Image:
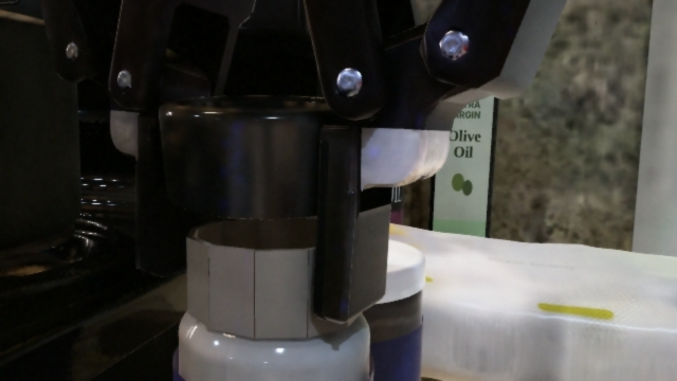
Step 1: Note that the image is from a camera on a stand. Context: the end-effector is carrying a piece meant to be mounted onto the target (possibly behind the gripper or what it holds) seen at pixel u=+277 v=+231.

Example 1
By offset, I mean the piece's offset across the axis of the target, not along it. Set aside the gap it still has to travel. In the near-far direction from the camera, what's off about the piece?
It's too far from the camera.
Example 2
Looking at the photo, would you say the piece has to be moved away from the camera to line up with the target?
No
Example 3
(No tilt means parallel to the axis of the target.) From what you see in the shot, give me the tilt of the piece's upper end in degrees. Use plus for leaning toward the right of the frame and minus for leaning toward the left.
-3°
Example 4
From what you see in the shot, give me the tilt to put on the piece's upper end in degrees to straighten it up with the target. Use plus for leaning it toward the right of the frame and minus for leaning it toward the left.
3°
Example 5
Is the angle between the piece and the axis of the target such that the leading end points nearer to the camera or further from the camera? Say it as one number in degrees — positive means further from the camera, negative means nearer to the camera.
6
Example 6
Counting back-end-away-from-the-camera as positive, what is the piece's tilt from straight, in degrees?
-6 degrees
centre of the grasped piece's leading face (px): [270, 195]
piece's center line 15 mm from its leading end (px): [267, 129]
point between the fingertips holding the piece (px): [257, 293]
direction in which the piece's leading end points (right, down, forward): [0.02, 0.97, 0.22]
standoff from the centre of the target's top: 7.7 mm
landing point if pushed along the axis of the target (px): [270, 228]
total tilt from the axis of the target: 6°
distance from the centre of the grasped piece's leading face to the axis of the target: 3.2 mm
